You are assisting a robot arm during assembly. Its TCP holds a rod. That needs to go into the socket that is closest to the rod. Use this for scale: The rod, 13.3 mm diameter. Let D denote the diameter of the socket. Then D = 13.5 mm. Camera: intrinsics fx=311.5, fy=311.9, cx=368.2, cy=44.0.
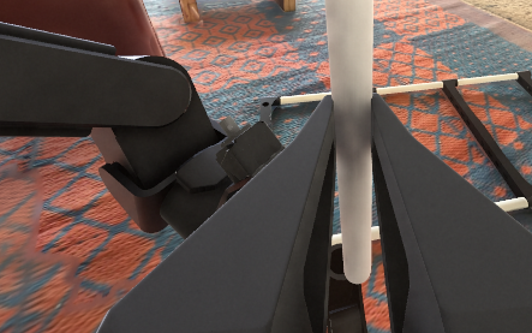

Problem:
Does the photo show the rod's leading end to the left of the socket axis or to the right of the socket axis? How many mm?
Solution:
right, 9.5 mm
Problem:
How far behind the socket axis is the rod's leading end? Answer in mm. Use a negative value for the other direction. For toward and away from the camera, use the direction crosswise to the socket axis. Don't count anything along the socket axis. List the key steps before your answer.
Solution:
Lower end at (357, 268), socket at (340, 260)
Gap along the axis ≈ 22.6 mm
Pushed straight in, it lands at (353, 290)
Its miss has a component of 27.2 px toward the viewer
Scale that way ≈ 2.08 px/mm
Offset = 27.2 / 2.08 = 13.1 mm
=> -13.1
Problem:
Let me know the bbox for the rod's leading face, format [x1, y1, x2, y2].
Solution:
[344, 253, 371, 283]
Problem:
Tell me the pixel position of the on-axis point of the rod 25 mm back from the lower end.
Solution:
(356, 238)
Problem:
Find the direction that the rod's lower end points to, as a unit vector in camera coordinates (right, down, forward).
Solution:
[0.00, 0.88, 0.48]
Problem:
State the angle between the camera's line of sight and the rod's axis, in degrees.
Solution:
26°
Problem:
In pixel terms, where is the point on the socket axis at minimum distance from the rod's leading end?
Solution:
(343, 238)
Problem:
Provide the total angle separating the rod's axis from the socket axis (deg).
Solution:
6°
